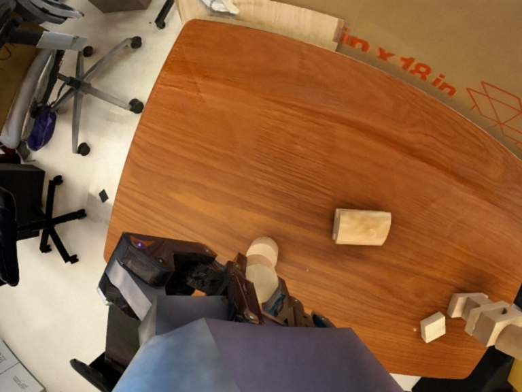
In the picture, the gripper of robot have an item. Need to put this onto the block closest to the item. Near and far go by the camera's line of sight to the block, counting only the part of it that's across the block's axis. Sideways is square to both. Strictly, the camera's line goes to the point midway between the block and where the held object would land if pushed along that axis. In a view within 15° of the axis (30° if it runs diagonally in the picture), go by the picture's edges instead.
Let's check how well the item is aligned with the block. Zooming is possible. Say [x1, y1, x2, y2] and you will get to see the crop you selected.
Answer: [210, 210, 310, 310]
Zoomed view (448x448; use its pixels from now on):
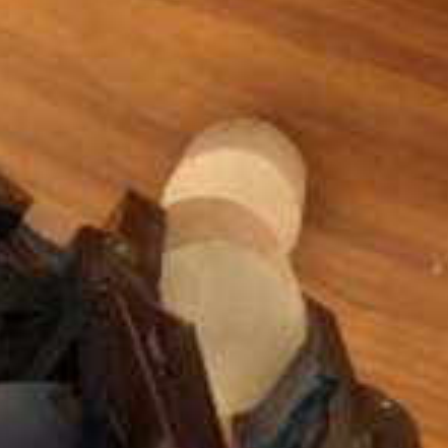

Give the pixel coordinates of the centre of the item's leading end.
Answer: (204, 275)

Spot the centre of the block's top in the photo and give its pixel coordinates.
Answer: (230, 216)

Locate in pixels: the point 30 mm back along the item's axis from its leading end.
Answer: (209, 333)

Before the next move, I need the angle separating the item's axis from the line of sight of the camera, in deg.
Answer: 17 deg

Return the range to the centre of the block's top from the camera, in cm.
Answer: 22.7 cm

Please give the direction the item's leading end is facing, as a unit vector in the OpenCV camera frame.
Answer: [-0.04, 0.01, 1.00]

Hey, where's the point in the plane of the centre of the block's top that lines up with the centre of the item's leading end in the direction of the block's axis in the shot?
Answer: (228, 216)

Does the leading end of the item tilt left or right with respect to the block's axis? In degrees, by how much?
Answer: left, 7 deg

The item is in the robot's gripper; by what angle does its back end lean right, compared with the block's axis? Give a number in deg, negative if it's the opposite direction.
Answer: 7

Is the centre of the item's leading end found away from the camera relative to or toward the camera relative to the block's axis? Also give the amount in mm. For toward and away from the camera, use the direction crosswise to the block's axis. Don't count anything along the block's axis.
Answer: 0 mm

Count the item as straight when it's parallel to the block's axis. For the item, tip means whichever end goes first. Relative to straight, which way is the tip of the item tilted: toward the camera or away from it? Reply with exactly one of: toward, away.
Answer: away

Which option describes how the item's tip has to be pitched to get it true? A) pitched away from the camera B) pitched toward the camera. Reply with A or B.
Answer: B
